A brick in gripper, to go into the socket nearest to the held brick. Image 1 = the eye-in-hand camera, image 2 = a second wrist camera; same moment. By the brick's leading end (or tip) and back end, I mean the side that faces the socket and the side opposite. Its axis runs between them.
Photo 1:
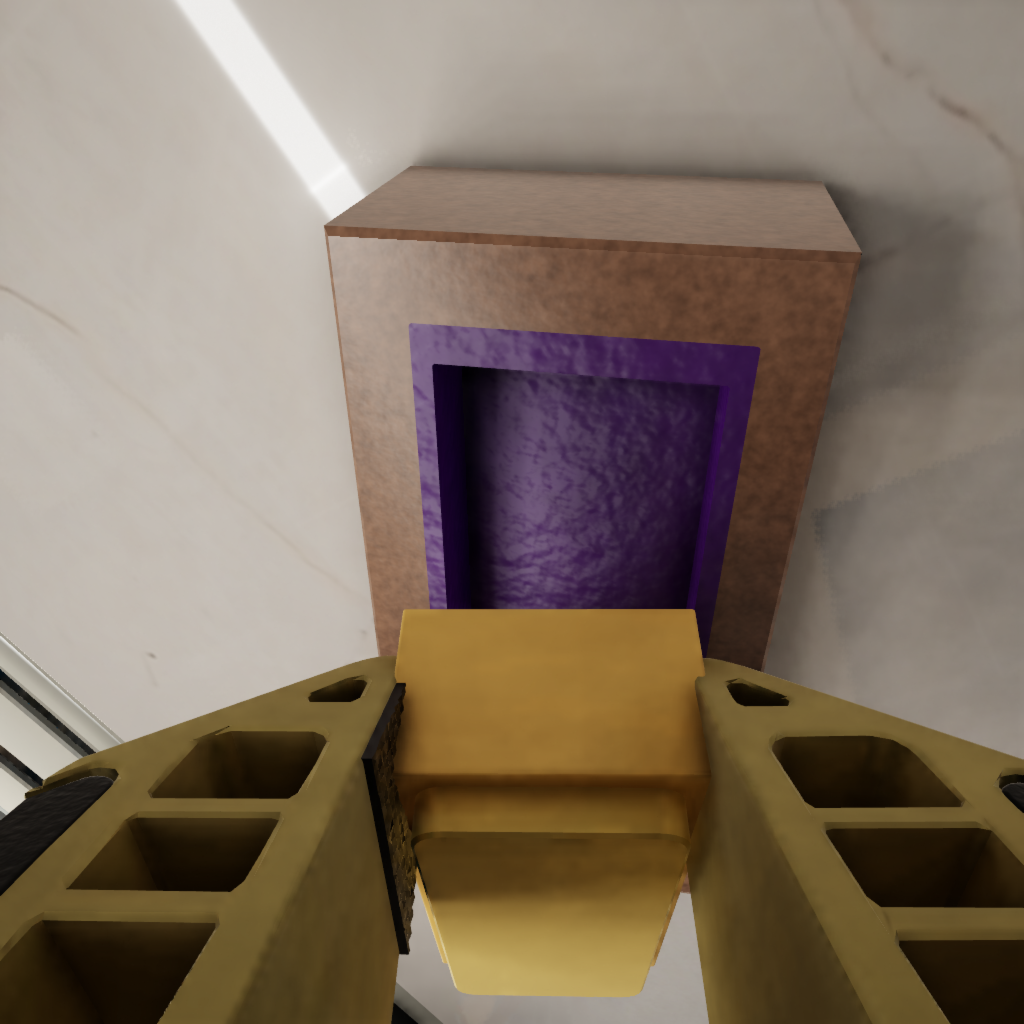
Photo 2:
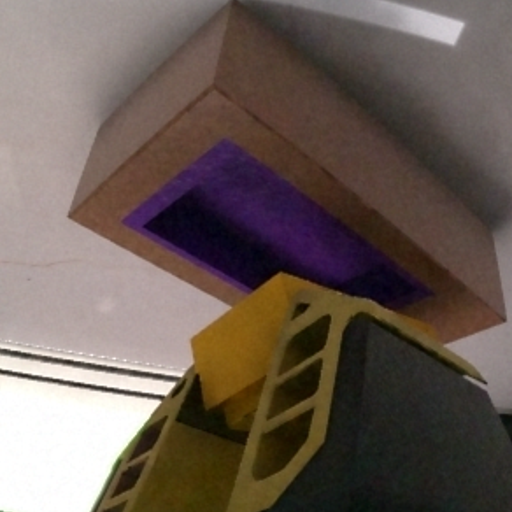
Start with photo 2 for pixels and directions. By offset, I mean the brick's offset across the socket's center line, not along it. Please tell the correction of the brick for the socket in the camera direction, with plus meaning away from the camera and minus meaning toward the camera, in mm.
-10.5 mm
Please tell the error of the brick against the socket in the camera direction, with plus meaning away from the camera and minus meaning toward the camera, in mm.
+10.5 mm
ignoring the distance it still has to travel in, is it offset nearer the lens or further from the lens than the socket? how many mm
further from the lens, 10.5 mm
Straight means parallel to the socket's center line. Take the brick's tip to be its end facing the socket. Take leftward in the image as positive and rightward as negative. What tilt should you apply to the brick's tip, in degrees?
-16°
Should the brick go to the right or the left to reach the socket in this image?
The left
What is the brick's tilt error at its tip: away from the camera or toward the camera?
The tip is off by 3° toward the camera.
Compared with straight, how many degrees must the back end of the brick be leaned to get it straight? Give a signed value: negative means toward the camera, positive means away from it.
-3°
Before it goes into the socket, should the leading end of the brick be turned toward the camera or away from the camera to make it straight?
away
